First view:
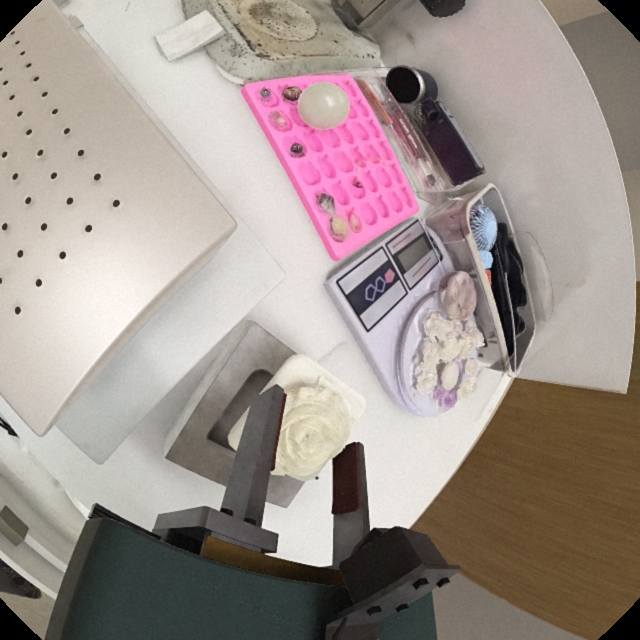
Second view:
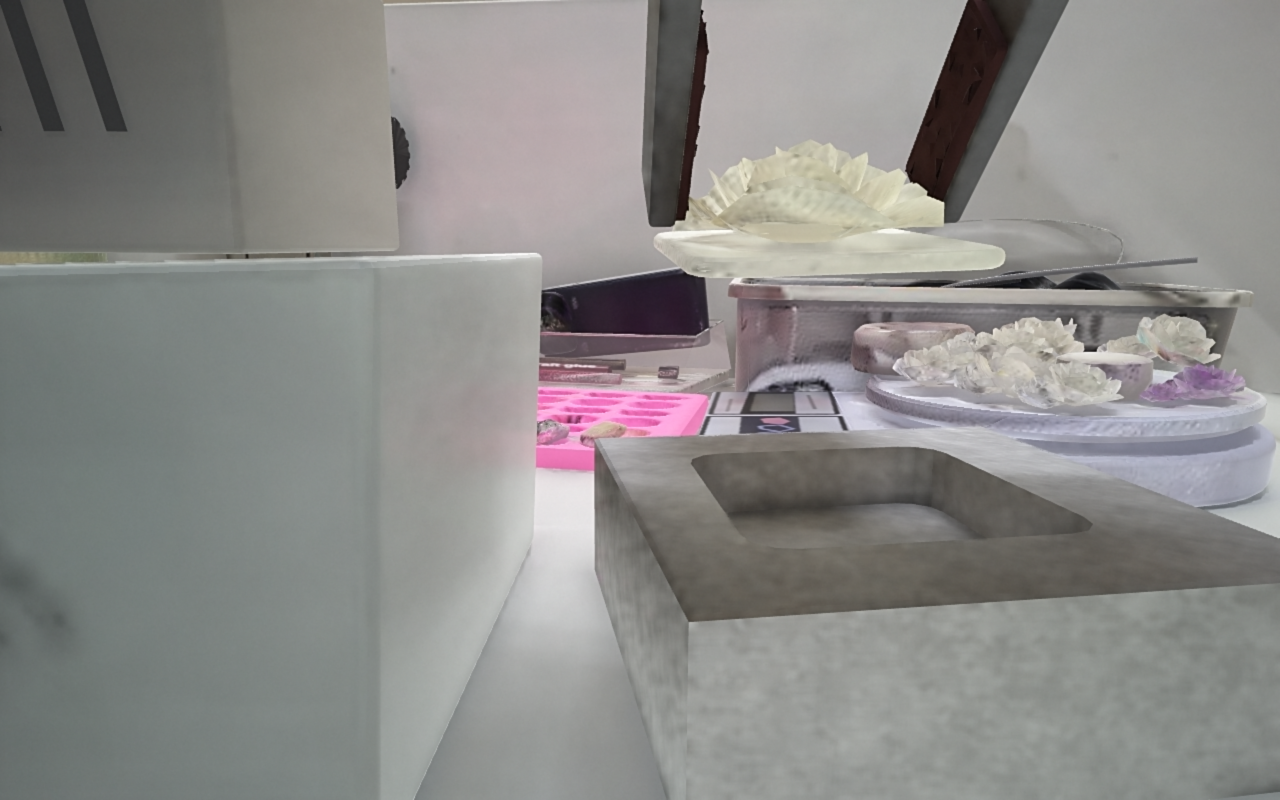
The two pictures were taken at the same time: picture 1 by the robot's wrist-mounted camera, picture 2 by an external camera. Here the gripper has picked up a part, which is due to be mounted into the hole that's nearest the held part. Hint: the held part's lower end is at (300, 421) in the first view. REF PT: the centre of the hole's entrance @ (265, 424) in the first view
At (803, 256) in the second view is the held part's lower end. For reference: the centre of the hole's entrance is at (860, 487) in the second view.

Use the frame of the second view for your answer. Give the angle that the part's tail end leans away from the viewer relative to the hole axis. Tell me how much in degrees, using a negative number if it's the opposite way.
-5.3
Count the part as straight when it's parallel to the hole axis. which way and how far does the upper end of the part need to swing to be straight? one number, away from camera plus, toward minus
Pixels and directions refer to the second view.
+5.3°
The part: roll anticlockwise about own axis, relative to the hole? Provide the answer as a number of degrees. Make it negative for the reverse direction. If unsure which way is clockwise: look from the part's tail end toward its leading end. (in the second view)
-0.8
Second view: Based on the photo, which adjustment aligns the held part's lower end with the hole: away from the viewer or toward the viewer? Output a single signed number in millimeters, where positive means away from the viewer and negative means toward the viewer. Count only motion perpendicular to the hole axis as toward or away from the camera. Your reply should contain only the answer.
-14.1
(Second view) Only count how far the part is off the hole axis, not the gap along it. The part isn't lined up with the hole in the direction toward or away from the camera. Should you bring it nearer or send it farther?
Nearer
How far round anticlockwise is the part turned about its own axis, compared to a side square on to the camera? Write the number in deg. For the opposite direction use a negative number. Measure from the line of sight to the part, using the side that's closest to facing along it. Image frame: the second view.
19.1
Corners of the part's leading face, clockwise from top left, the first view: (292, 342), (368, 400), (308, 482), (221, 440)
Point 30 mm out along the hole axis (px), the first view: (282, 441)
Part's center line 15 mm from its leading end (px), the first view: (311, 432)
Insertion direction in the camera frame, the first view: [-0.50, -0.04, 0.87]
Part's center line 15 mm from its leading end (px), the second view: (806, 185)
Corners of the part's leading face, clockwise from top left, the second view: (638, 246), (880, 240), (1022, 269), (692, 280)
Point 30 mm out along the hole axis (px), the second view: (868, 342)
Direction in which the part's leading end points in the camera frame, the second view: [0.01, 0.96, 0.26]
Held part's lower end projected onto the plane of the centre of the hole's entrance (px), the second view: (795, 466)
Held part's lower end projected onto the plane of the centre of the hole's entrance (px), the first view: (271, 398)
